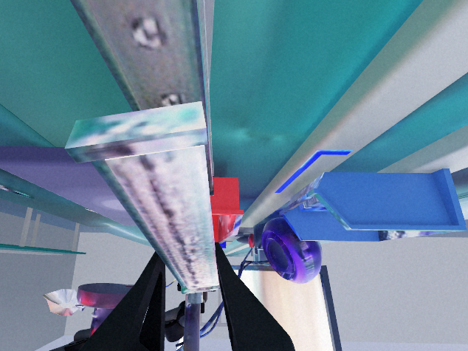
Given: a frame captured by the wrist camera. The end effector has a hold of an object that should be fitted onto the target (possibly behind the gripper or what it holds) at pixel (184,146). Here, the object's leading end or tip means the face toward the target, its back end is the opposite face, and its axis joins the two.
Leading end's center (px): [186, 240]
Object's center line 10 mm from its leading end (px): [186, 254]
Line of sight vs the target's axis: 58 deg
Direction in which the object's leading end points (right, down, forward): [-0.09, -0.83, 0.55]
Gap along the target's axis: 56.8 mm
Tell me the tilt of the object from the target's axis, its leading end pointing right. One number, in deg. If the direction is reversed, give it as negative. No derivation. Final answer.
-4
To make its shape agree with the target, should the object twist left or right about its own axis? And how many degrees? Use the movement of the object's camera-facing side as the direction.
0 deg
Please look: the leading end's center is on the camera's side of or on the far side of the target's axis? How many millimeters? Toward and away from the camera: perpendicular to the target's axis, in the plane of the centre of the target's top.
24.1 mm to the far side
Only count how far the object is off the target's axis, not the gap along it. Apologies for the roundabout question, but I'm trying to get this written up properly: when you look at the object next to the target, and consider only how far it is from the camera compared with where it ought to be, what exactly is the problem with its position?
It's too far from the camera
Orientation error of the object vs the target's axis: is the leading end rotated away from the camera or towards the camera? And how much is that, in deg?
20 deg away
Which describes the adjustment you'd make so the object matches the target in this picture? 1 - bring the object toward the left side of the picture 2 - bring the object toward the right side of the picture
1
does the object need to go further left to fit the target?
yes
